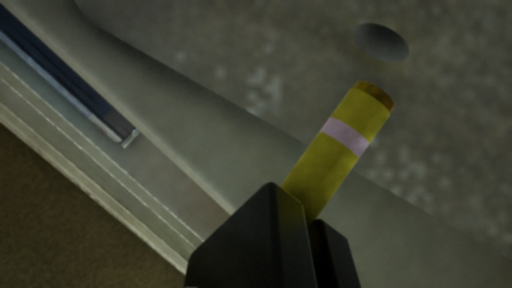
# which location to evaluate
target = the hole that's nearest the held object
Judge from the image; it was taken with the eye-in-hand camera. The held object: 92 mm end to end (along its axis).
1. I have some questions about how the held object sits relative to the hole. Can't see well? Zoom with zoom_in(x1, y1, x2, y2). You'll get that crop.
zoom_in(252, 0, 512, 260)
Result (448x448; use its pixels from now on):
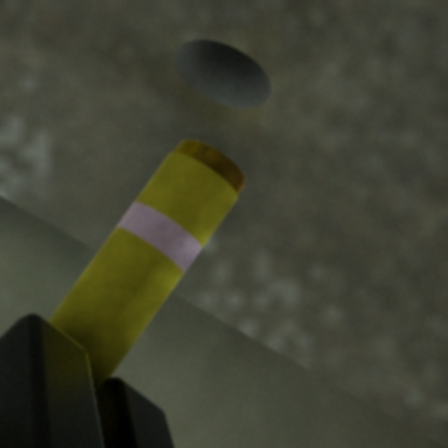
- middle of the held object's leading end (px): (214, 159)

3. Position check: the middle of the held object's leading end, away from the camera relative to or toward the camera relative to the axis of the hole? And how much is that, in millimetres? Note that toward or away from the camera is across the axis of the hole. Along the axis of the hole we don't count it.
away, 6.9 mm

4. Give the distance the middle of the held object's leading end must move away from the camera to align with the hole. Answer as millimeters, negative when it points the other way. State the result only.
-6.9
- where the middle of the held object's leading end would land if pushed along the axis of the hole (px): (233, 124)
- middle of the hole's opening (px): (221, 75)
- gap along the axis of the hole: 4.4 mm
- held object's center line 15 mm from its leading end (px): (127, 281)
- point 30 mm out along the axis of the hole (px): (65, 354)

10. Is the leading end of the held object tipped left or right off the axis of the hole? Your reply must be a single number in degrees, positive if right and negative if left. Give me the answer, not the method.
7

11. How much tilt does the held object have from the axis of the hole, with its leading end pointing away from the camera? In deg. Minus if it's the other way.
-11

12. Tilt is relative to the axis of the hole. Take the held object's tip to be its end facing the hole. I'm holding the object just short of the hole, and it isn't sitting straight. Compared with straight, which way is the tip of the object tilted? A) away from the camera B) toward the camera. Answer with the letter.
B
